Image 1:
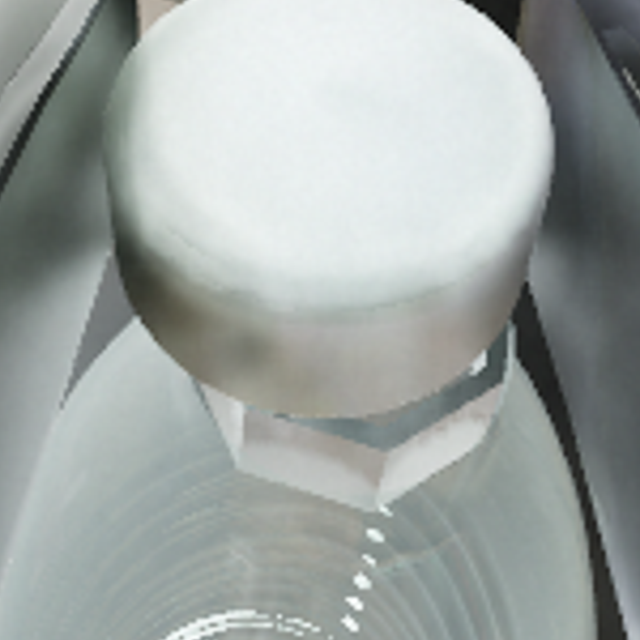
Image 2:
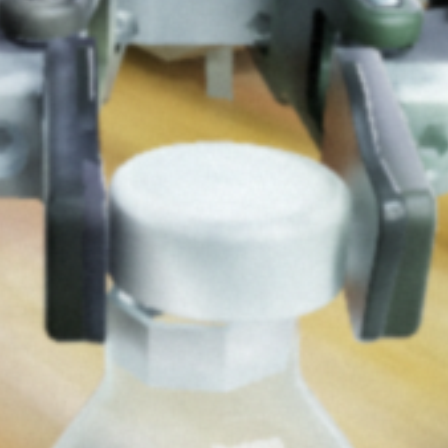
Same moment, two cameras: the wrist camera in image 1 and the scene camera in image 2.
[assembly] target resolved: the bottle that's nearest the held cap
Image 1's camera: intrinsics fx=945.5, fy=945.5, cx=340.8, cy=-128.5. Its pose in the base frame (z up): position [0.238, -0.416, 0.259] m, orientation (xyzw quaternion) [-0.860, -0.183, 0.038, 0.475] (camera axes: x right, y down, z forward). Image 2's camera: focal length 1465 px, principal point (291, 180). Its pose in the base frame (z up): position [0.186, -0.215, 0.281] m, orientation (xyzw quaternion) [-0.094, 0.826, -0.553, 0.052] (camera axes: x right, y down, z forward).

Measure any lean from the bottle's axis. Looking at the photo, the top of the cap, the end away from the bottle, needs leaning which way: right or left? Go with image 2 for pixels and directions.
left
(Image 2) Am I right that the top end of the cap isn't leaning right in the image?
No
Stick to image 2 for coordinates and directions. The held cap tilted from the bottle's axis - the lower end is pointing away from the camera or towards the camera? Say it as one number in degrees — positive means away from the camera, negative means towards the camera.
-1
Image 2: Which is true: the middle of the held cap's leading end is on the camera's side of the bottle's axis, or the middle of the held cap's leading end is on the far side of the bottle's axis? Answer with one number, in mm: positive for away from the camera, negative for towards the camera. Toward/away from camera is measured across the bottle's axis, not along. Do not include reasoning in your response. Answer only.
-2.3
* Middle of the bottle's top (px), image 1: (356, 272)
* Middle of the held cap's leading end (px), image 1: (323, 209)
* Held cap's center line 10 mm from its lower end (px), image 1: (329, 114)
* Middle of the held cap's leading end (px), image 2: (226, 270)
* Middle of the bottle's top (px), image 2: (202, 286)
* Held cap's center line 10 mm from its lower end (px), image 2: (231, 195)
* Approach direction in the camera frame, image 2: [-0.02, 0.92, 0.38]
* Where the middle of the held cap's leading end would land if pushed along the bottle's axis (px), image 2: (226, 294)
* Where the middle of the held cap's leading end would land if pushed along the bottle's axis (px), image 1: (318, 238)
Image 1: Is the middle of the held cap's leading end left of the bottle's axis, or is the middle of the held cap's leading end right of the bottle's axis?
Left
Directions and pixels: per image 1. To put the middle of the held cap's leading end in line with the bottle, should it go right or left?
Right
